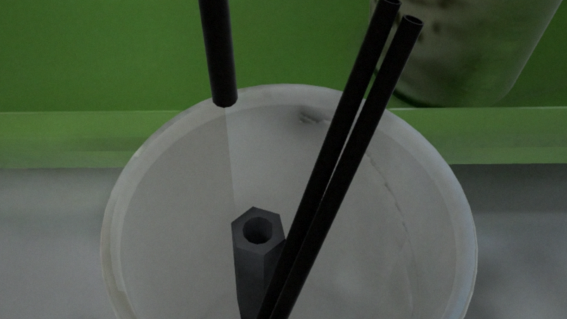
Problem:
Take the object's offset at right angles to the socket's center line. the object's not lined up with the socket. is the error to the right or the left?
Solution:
to the left
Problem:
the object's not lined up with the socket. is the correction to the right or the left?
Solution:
to the right
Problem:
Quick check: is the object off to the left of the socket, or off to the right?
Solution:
It's off to the left.
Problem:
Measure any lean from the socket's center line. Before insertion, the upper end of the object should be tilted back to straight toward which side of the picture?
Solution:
Right
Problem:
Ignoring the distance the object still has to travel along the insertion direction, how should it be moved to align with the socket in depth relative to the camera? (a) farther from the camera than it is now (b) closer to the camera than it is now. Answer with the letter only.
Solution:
a
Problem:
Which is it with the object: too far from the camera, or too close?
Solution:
Too close to the camera, 7.8 mm.
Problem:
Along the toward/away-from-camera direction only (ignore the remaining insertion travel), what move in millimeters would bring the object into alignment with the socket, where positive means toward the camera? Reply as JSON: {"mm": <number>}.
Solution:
{"mm": -7.8}
